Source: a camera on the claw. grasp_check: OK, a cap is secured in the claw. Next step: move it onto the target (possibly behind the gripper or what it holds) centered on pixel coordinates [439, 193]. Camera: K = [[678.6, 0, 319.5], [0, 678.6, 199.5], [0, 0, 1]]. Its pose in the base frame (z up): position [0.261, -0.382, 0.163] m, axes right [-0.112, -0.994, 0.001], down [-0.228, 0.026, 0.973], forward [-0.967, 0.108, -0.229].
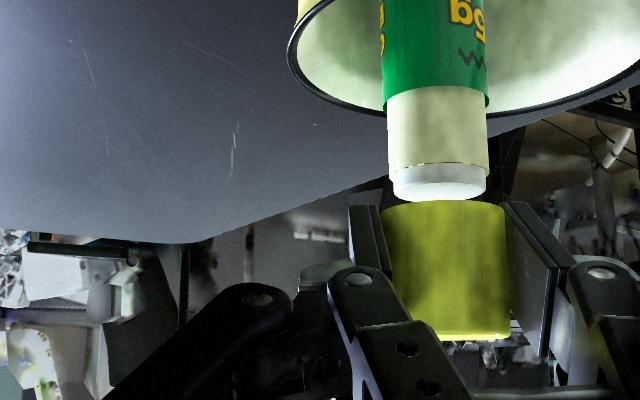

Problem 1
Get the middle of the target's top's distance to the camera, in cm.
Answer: 18.8 cm
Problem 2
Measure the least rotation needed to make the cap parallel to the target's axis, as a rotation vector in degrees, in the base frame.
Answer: [0, -1, 0]
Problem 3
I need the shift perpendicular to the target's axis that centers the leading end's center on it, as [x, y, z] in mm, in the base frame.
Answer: [-17.1, -1.2, 0.0]
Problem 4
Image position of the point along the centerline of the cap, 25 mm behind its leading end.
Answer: (444, 317)
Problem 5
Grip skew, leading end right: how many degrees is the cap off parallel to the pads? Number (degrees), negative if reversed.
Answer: 2
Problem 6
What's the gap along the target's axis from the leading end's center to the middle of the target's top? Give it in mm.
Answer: 9 mm
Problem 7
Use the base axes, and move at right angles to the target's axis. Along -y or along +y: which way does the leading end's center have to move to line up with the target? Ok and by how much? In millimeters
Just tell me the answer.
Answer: -y, 1 mm
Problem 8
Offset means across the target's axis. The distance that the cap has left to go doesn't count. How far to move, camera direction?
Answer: 17 mm away from the camera.
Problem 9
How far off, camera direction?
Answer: 17 mm too close to the camera.
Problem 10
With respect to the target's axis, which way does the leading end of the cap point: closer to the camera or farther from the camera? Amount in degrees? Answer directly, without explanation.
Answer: Farther, 1°
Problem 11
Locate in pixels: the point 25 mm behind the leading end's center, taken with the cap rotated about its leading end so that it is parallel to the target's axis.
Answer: (444, 317)
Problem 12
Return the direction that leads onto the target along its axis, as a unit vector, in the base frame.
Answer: [0.00, 0.00, -1.00]
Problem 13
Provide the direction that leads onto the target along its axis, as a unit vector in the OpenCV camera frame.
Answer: [0.00, -0.97, 0.23]
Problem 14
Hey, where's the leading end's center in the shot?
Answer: (440, 214)
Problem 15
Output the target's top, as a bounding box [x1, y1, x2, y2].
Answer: [394, 182, 486, 203]
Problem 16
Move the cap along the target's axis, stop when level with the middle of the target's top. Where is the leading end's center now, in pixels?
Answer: (438, 177)
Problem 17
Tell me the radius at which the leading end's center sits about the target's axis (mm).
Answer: 17 mm
